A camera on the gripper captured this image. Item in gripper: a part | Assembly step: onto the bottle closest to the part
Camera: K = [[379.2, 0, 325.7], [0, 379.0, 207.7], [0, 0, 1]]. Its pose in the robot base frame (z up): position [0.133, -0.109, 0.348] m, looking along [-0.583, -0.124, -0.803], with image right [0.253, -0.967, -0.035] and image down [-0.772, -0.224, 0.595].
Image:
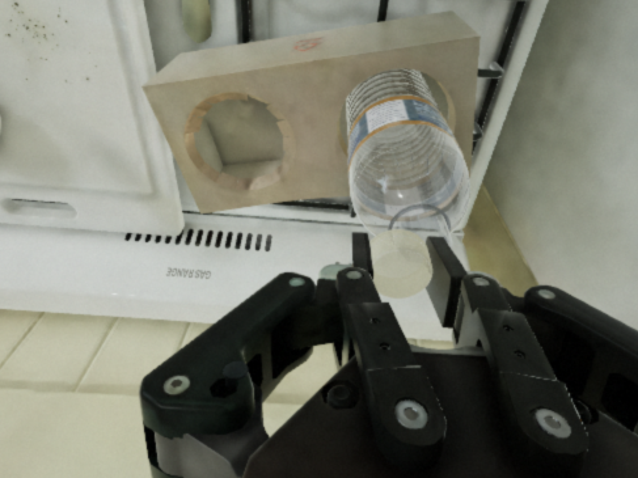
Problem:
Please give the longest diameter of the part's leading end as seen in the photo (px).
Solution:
64 px
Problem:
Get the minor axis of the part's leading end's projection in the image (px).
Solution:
51 px
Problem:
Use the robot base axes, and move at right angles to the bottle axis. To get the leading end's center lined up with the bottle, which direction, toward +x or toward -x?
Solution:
+x
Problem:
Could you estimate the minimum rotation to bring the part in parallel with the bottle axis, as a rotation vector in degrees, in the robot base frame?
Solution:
[2, -7, 0]
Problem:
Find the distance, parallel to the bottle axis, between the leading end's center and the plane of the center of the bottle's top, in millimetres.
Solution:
4 mm
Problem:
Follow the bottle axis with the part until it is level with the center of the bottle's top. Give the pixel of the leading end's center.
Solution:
[395, 250]
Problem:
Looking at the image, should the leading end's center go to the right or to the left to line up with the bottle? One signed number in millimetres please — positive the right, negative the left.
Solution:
12
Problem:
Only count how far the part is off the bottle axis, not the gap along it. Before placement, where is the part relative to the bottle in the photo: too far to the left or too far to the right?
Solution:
It's too far to the left.
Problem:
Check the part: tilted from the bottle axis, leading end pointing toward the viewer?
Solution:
no
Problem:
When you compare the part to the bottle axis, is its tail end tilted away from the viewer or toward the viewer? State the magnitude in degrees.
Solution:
toward, 7°
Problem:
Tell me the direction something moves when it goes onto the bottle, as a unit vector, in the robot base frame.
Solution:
[0.00, 0.00, -1.00]
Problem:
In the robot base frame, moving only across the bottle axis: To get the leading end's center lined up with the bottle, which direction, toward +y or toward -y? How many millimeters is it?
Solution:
-y, 11 mm
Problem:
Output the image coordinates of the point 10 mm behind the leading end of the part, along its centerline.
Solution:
[398, 270]
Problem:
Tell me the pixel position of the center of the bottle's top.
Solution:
[423, 246]
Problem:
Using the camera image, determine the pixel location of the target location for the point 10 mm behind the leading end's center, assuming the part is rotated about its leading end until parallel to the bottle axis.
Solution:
[398, 272]
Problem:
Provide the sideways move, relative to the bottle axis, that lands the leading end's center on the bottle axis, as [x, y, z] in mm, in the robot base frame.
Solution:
[5.7, -10.9, 0.0]
